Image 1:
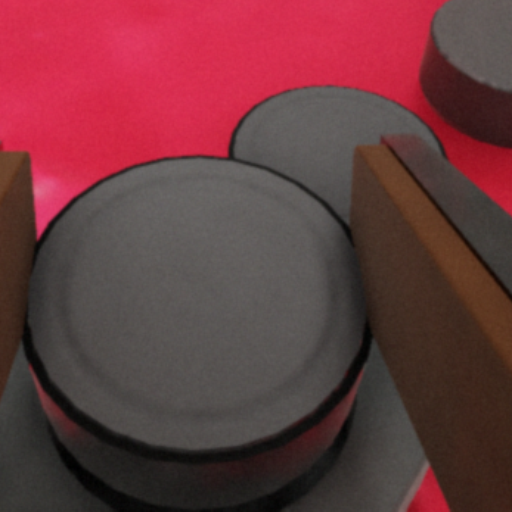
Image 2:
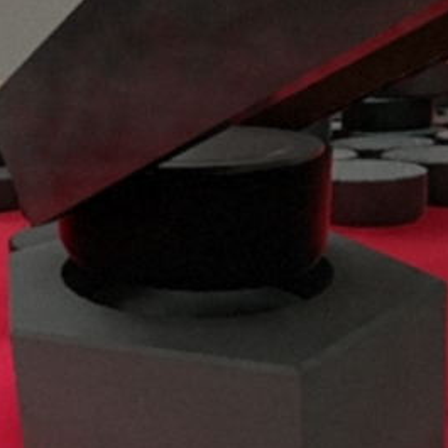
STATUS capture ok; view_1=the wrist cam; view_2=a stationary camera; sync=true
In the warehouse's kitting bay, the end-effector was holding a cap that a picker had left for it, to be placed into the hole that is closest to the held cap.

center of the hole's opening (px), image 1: (199, 368)
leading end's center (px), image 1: (197, 352)
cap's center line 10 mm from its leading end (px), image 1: (197, 305)
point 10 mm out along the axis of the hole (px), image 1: (199, 318)
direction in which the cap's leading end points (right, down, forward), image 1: [0.00, 0.66, 0.75]
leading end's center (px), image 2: (184, 241)
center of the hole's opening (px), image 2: (187, 263)
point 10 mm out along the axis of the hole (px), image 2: (183, 193)
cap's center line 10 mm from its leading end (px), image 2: (183, 171)
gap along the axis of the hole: 3.2 mm
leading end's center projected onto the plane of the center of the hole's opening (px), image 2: (185, 263)
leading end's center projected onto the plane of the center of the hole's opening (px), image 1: (197, 367)
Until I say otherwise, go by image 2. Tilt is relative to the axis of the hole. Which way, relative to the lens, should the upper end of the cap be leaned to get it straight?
Away from the lens
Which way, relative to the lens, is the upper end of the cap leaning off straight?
Toward the lens
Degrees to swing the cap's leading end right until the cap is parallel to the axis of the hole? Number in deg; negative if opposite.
3
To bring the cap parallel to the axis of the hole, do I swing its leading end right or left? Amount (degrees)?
3° right
